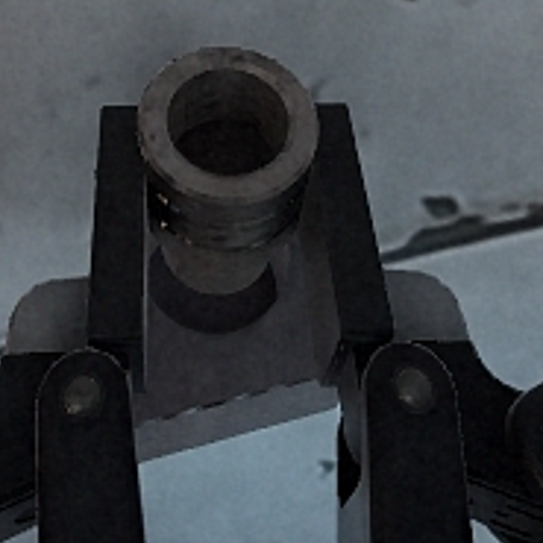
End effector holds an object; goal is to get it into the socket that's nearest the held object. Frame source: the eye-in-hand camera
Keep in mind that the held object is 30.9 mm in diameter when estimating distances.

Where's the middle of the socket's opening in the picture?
(213, 248)
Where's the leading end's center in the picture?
(216, 237)
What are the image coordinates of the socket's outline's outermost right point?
(289, 259)
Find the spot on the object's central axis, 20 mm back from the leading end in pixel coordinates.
(221, 185)
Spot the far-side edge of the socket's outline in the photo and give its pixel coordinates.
(222, 175)
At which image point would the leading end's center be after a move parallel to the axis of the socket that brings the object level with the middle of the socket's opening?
(215, 248)
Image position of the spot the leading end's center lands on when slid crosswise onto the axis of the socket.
(215, 237)
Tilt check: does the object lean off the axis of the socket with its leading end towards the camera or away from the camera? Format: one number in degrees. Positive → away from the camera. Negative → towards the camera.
-5
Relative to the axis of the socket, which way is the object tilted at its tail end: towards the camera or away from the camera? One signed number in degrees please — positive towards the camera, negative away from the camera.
-5
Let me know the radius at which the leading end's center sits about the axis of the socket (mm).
0
